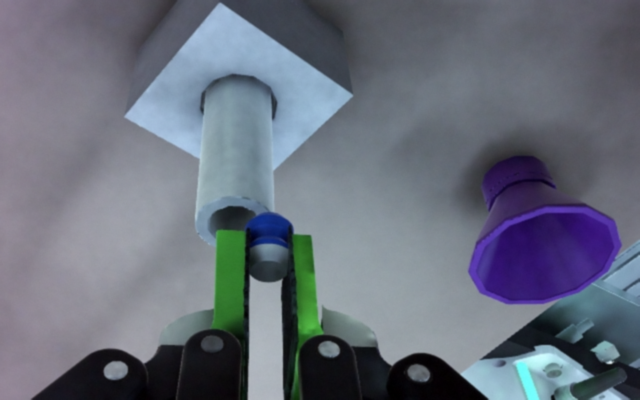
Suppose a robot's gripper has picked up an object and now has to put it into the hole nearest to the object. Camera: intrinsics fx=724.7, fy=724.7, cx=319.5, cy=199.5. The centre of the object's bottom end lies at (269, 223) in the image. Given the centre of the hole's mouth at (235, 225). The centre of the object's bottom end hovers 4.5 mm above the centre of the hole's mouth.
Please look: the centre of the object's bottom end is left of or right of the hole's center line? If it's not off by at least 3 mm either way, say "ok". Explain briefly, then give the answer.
Leading end at (269, 223), hole at (235, 225)
Gap along the axis ≈ 4.5 mm
Pushed straight in, it lands at (269, 211)
Its miss has a component of 34.2 px right
Scale that way ≈ 3.65 px/mm
Offset = 34.2 / 3.65 = 9.4 mm
Answer: Right

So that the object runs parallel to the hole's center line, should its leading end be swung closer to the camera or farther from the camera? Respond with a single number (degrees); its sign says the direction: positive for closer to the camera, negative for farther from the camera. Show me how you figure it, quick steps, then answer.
Leading end at (269, 223)
10 mm back along its center line: (268, 253)
If it were straight, that would be at (270, 251)
The difference has a component of 1.8 px farther from the camera
At about 2.56 px/mm, that's 1.8 / 2.56 = 0.7 mm
Its back end leans asin(0.7 / 10) = 4° that way, so its leading end points closer to the camera
Answer: -4

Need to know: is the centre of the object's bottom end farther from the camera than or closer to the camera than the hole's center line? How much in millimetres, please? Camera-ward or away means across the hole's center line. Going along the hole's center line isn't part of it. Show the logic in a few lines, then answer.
Leading end at (269, 223), hole at (235, 225)
Gap along the axis ≈ 4.5 mm
Pushed straight in, it lands at (269, 211)
Its miss has a component of 13.8 px closer to the camera
Scale that way ≈ 2.53 px/mm
Offset = 13.8 / 2.53 = 5.5 mm
Answer: Closer, 5.5 mm
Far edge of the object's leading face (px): (269, 236)
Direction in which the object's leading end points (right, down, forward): [-0.03, -0.75, 0.66]
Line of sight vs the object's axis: 50°
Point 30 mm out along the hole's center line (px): (232, 313)
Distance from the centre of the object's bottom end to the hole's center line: 10.8 mm
